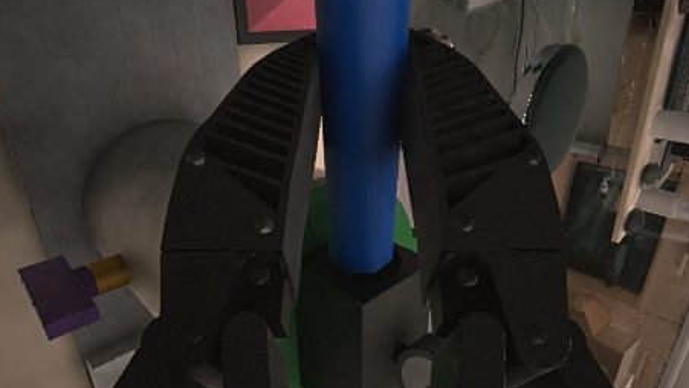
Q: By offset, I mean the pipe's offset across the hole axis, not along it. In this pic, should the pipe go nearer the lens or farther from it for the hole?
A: Farther
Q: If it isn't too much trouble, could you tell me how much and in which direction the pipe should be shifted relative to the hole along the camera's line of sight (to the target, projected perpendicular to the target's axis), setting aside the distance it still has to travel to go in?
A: 2.6 mm away from the camera
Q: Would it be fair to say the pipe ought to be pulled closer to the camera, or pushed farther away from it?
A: pushed
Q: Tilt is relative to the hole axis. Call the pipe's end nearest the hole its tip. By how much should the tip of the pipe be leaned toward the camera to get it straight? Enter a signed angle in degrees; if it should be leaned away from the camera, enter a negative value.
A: 15°
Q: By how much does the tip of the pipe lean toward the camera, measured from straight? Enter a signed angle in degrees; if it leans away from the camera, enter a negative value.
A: -15°
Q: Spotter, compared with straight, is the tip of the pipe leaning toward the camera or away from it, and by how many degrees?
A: Away from the camera, 15°
